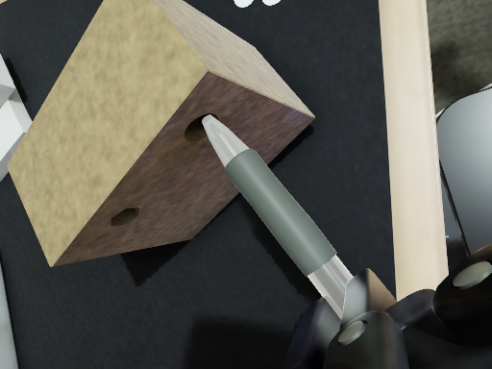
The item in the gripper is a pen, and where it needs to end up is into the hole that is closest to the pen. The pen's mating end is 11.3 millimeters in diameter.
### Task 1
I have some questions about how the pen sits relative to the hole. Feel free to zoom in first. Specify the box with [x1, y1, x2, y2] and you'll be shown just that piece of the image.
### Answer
[130, 50, 310, 230]
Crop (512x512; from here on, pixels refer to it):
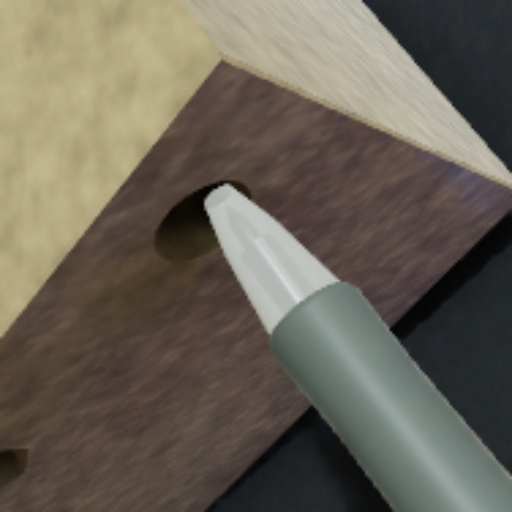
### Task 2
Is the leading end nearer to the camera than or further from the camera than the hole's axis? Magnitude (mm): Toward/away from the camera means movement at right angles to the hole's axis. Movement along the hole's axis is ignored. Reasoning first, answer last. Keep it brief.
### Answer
Leading end at (218, 196), hole at (203, 222)
Gap along the axis ≈ 0.5 mm
Pushed straight in, it lands at (215, 193)
Its miss has a component of 16.3 px nearer to the camera
Scale that way ≈ 4.8 px/mm
Offset = 16.3 / 4.8 = 3.4 mm
Final answer: Nearer, 3.4 mm
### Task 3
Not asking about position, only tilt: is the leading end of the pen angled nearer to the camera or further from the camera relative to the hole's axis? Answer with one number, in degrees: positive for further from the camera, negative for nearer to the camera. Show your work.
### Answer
If it were straight, the pen would be seen about 58° from end-on
It's seen about 64° from end-on
Its tail end leans 64 - 58 = 6° further from the camera, so its leading end points nearer to the camera
Final answer: -6
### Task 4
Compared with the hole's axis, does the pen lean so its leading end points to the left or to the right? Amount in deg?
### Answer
Left, 2 degrees
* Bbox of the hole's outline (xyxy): [153, 180, 251, 261]
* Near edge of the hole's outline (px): (184, 197)
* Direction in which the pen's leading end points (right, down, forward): [-0.59, -0.77, 0.24]
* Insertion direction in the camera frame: [-0.55, -0.77, 0.34]
